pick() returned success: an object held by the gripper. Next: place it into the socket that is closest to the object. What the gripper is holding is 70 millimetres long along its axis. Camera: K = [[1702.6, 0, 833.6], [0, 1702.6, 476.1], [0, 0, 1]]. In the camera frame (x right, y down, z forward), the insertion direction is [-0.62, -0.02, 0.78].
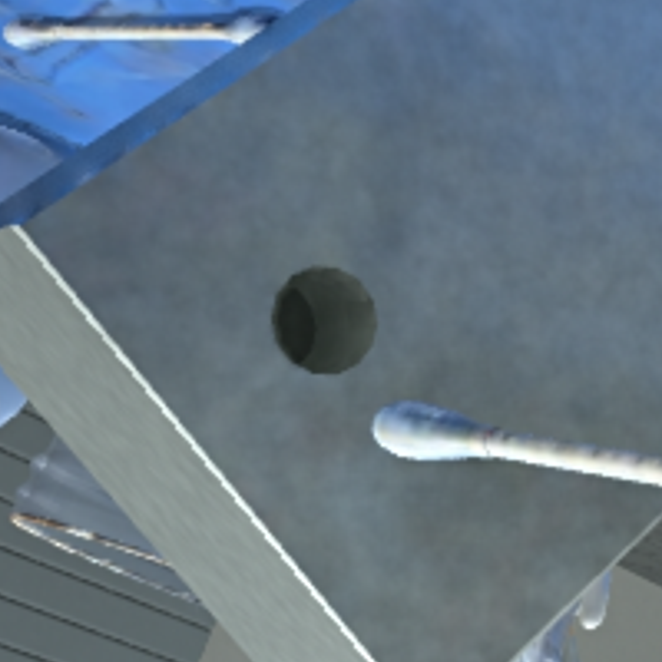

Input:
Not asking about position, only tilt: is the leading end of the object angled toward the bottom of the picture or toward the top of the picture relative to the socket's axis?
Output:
Up
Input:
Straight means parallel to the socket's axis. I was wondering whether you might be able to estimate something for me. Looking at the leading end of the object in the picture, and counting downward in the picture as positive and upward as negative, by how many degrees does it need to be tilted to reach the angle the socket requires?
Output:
+6°
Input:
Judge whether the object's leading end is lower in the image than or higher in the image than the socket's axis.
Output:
Lower
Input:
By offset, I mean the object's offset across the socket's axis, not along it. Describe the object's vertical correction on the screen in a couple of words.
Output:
Move it up
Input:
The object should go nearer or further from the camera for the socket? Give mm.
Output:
Nearer, 2.7 mm.
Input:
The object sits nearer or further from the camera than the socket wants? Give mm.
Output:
Further, 2.7 mm.
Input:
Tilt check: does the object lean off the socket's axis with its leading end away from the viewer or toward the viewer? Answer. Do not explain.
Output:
Toward
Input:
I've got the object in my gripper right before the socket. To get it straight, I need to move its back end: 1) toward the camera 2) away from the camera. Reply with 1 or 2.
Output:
1
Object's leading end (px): (384, 424)
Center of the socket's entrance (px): (325, 320)
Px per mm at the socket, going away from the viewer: 11.7
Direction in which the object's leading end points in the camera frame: [-0.74, -0.12, 0.66]
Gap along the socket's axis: 4.1 mm
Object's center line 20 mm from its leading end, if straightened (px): (499, 424)
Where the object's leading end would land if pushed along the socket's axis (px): (364, 424)
